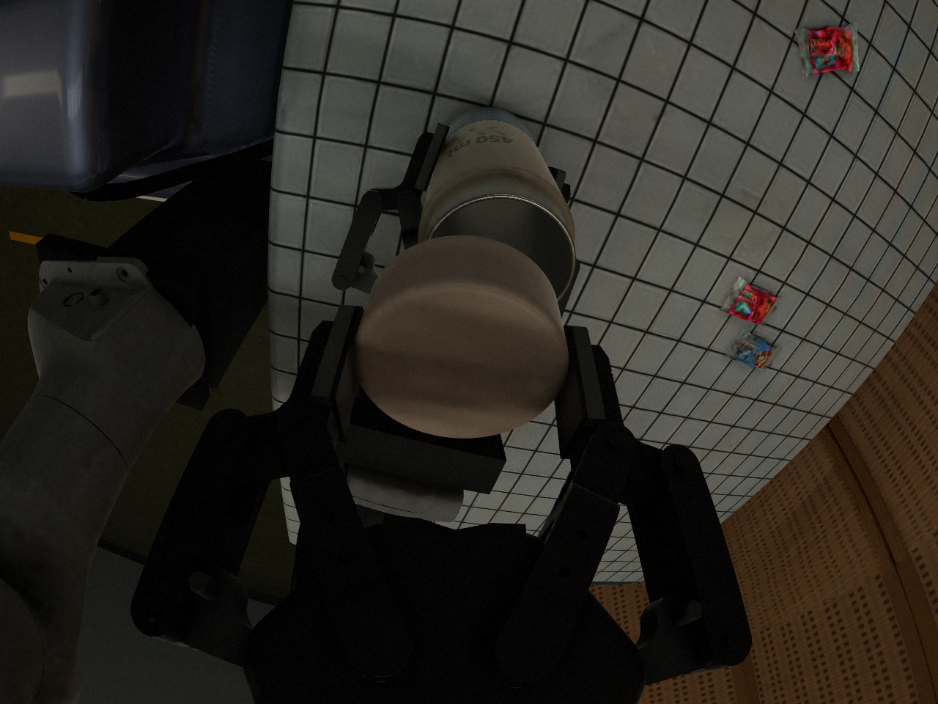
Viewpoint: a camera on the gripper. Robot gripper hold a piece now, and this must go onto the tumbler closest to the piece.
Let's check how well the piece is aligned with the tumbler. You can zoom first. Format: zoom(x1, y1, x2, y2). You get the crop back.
zoom(310, 90, 680, 460)
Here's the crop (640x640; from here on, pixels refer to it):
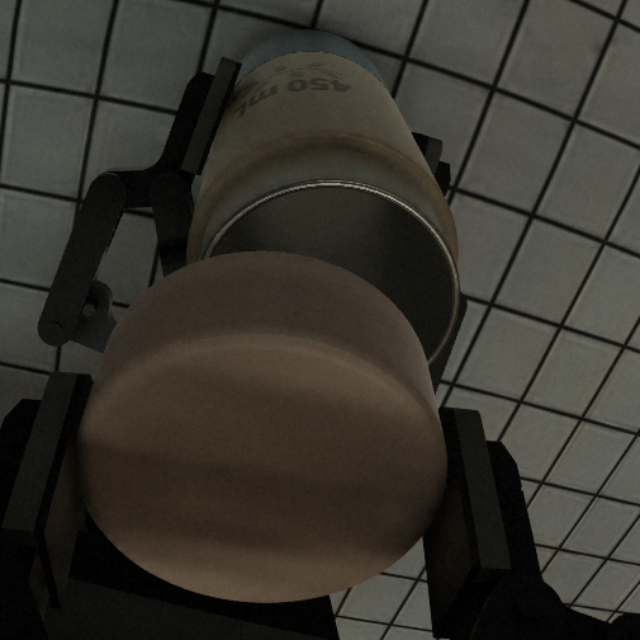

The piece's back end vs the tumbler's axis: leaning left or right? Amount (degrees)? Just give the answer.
0.8 deg left

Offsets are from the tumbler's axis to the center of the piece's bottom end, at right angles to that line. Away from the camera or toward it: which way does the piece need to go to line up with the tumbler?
toward

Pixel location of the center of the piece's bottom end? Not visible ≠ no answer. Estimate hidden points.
[264, 398]

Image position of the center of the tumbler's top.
[328, 306]

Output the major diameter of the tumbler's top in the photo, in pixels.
269

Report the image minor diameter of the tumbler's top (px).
234

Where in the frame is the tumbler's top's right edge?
[461, 304]

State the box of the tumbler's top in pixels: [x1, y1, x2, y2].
[192, 178, 460, 413]

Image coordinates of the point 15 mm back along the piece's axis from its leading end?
[261, 450]

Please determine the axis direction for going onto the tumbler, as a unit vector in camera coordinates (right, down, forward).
[0.01, -0.65, 0.76]

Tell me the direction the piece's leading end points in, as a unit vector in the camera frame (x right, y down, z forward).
[0.02, -0.66, 0.75]

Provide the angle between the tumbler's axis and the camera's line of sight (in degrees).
29.5

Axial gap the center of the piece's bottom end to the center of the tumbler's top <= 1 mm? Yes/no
No

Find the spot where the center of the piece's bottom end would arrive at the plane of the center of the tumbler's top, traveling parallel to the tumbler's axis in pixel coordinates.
[266, 339]

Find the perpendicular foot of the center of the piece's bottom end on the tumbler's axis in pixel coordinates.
[333, 363]
